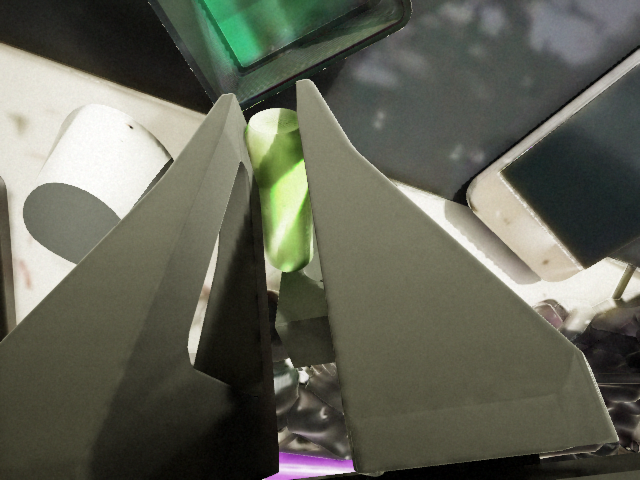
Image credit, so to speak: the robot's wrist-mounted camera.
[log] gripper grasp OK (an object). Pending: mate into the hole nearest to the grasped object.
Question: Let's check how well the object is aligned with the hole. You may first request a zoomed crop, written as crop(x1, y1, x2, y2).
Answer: crop(90, 20, 380, 310)
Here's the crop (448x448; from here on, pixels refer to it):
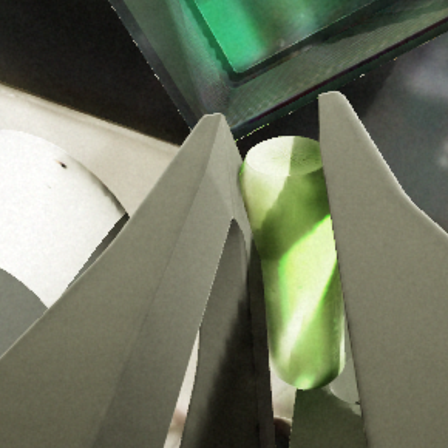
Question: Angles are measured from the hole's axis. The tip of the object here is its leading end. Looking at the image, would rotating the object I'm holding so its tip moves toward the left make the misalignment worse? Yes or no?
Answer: Yes
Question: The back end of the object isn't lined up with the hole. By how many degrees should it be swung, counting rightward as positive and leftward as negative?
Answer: -11°
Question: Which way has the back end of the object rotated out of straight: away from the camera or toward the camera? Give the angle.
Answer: Toward the camera, 14°
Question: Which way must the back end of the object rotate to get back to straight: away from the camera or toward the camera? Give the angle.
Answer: Away from the camera, 14°
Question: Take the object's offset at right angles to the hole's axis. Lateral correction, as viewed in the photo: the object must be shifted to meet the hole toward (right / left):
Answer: Right
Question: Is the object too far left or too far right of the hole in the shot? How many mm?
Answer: Left, 11.3 mm
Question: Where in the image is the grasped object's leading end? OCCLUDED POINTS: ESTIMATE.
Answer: (308, 370)
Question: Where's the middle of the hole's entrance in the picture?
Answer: (371, 377)
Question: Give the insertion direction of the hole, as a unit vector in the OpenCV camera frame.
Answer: [0.24, 0.77, 0.59]
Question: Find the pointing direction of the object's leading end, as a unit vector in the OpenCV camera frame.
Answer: [0.00, 0.68, 0.74]
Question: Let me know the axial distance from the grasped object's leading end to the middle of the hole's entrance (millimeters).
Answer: 5.1
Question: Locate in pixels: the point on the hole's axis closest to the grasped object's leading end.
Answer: (365, 357)
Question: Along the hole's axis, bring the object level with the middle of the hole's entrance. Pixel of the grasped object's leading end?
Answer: (315, 389)
